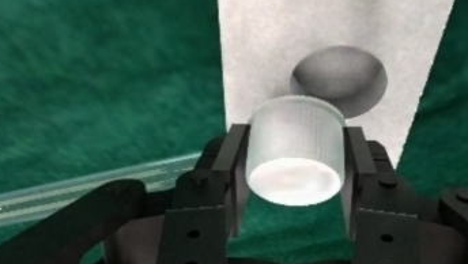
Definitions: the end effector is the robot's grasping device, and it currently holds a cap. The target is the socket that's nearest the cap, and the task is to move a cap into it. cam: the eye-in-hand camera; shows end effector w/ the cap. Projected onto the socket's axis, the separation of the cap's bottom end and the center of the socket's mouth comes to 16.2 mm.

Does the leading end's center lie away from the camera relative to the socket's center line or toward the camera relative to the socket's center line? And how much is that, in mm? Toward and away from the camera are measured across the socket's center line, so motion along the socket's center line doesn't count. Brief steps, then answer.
Leading end at (297, 128), socket at (338, 85)
Gap along the axis ≈ 16.2 mm
Pushed straight in, it lands at (297, 97)
Its miss has a component of 10.1 px away from the camera
Scale that way ≈ 2.03 px/mm
Offset = 10.1 / 2.03 = 5.0 mm
=> Away, 5.0 mm

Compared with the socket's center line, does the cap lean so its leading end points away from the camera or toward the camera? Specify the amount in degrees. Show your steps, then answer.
If it were straight, the cap would be seen about 46° from end-on
It's seen about 52° from end-on
Its back end leans 52 - 46 = 6° away from the camera, so its leading end points toward the camera
=> Toward, 6°

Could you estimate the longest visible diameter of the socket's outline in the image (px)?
98 px

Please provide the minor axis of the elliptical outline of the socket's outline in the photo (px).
74 px

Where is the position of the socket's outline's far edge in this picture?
(338, 120)

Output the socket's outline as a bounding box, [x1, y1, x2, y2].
[289, 45, 387, 120]

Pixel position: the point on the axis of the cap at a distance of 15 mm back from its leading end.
(295, 164)

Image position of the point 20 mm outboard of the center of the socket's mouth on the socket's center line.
(341, 124)

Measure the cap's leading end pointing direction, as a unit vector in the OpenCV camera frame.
[0.02, -0.77, 0.64]
